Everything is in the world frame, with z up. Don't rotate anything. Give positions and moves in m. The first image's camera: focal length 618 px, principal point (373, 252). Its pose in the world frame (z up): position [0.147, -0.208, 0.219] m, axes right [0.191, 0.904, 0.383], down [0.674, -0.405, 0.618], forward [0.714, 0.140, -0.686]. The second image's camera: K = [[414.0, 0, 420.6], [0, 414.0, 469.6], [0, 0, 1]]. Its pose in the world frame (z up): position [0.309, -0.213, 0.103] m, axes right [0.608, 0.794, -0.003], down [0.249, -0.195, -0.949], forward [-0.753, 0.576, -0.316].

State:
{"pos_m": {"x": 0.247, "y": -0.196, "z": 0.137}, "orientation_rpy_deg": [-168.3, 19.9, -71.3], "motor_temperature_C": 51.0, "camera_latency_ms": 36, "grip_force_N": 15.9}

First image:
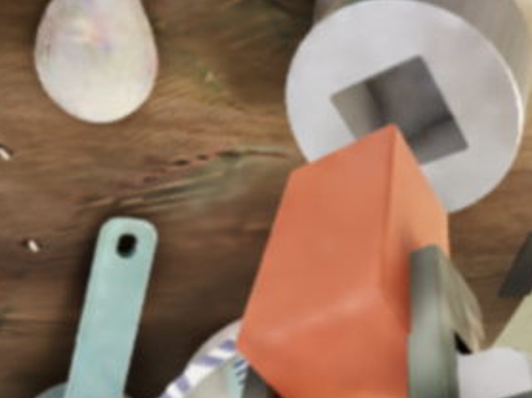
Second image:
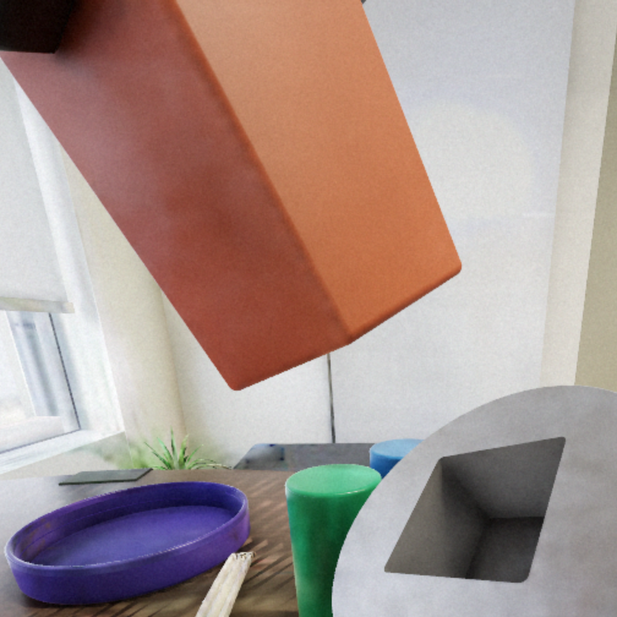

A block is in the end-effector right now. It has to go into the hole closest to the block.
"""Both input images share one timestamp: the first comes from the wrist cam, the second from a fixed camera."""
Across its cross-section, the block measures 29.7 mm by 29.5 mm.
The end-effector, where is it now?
{"x": 0.247, "y": -0.196, "z": 0.137}
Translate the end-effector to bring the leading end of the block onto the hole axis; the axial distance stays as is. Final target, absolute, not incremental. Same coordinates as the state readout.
{"x": 0.249, "y": -0.198, "z": 0.136}
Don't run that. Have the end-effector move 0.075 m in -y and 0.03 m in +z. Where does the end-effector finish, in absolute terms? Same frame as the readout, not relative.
{"x": 0.247, "y": -0.271, "z": 0.167}
